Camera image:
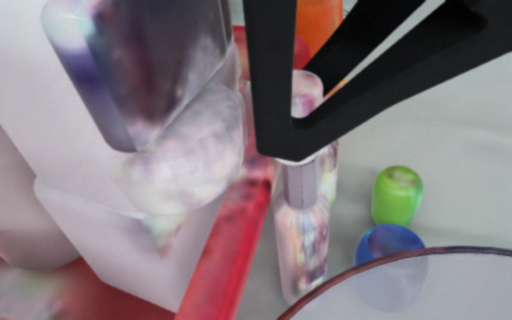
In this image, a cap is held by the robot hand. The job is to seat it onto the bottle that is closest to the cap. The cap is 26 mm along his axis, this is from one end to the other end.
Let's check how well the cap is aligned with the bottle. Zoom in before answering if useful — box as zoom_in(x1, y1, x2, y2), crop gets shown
zoom_in(210, 60, 350, 200)
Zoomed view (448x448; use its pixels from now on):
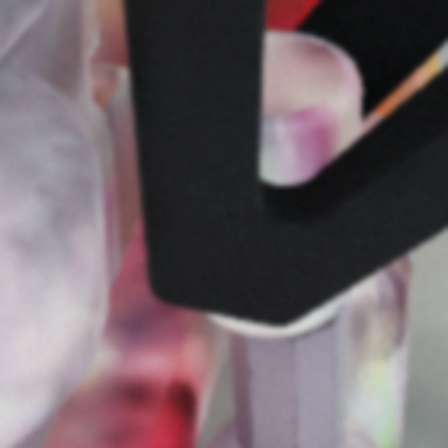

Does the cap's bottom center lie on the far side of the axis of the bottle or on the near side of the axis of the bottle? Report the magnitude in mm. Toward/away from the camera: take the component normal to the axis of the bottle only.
Near side, 0.6 mm

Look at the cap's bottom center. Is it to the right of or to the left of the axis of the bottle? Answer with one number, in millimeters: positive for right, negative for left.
-1.7

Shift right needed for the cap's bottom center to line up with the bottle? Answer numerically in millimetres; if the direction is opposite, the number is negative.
1.7

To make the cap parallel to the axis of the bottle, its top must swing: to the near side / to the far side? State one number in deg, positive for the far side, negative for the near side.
0

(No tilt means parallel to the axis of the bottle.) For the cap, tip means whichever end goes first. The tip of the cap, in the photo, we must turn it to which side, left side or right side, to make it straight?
right
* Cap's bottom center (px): [269, 286]
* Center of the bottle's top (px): [286, 299]
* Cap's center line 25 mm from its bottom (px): [268, 82]
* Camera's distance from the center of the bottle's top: 12.8 cm
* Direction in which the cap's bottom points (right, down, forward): [0.07, 0.72, 0.69]
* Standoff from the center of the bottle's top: 2.6 mm
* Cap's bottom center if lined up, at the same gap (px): [285, 281]
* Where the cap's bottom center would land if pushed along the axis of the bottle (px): [270, 304]
